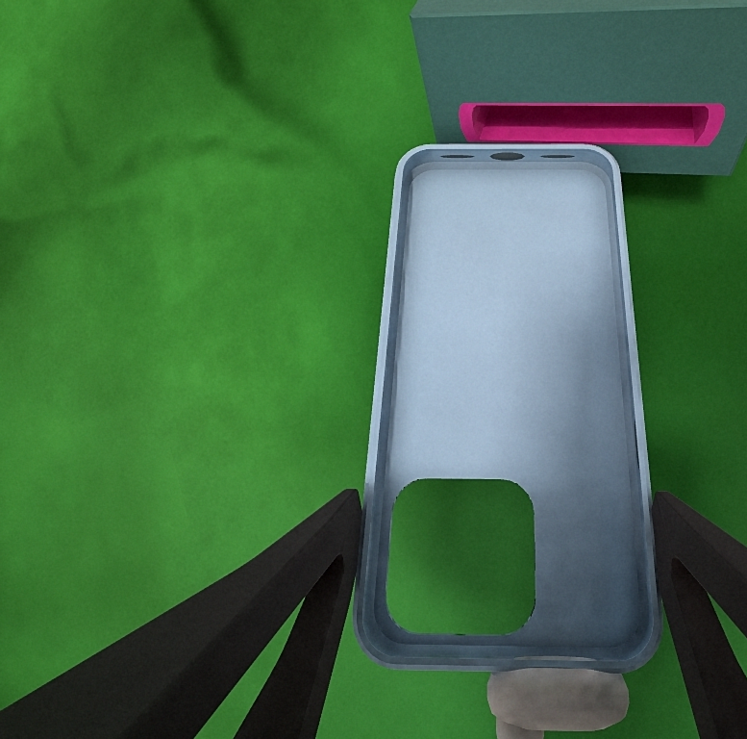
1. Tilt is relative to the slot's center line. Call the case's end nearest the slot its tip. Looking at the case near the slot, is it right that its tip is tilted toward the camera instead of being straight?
Yes

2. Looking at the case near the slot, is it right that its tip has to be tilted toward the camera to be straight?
No

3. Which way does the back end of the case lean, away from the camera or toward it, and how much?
Away from the camera, 11.2 degrees.

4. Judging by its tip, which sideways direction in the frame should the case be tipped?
Right

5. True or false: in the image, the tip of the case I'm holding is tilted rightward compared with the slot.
False

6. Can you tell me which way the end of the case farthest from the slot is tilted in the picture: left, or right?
Right

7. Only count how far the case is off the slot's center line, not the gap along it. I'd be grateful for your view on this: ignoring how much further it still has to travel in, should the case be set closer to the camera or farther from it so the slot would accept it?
closer

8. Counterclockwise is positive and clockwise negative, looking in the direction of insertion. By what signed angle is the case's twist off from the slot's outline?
-6.0°

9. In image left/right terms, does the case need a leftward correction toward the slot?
No

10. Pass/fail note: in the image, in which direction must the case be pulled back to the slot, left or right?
Right

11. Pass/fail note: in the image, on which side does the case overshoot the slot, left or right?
Left
